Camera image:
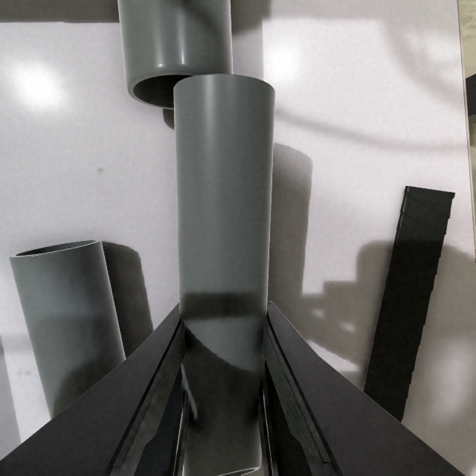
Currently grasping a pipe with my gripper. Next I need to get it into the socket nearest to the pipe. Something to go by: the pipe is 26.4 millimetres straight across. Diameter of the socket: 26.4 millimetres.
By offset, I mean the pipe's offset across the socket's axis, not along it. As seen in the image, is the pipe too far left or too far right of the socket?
Too far right

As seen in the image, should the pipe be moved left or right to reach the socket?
Left

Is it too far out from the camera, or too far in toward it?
Too far in toward the camera, 15 mm.

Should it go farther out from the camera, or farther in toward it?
Farther out from the camera, 15 mm.

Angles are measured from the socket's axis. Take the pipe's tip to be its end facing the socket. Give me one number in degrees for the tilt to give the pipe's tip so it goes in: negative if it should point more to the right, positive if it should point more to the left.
+3°

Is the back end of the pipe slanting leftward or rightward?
It slants leftward.

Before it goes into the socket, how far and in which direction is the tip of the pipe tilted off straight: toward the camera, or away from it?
3° toward the camera

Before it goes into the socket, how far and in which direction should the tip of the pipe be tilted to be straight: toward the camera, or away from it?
3° away from the camera

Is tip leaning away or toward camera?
toward
